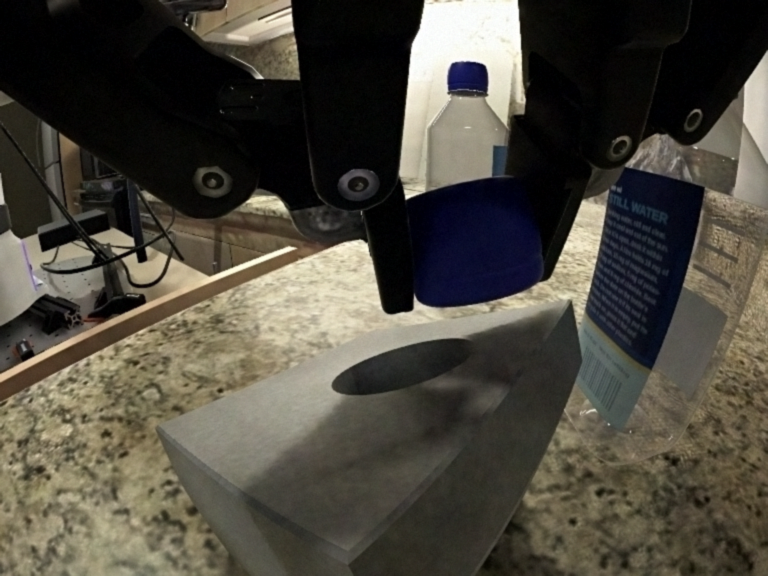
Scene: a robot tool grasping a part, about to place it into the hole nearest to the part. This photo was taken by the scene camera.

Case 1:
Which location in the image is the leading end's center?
(480, 290)
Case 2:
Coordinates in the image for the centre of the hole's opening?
(402, 363)
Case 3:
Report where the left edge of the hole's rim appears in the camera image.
(333, 379)
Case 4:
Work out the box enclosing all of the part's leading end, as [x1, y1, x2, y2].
[418, 273, 544, 310]
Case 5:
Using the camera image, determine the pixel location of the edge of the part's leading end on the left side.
(418, 304)
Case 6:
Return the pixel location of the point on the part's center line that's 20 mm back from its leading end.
(461, 203)
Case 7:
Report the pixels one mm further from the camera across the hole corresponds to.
1.4
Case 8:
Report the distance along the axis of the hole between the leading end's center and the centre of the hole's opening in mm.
10 mm
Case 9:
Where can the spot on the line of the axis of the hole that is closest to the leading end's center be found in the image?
(389, 319)
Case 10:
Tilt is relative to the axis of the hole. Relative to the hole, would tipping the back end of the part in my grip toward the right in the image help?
No
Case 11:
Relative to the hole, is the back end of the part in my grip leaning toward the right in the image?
Yes
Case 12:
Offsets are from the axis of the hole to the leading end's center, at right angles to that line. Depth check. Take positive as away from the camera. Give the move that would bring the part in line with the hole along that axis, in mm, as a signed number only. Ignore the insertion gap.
-7
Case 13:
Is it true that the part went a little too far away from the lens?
Yes
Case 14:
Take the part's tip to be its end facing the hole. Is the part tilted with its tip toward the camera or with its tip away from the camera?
It's tilted 4° with its tip away from the camera.
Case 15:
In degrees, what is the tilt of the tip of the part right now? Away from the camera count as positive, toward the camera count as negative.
+4°
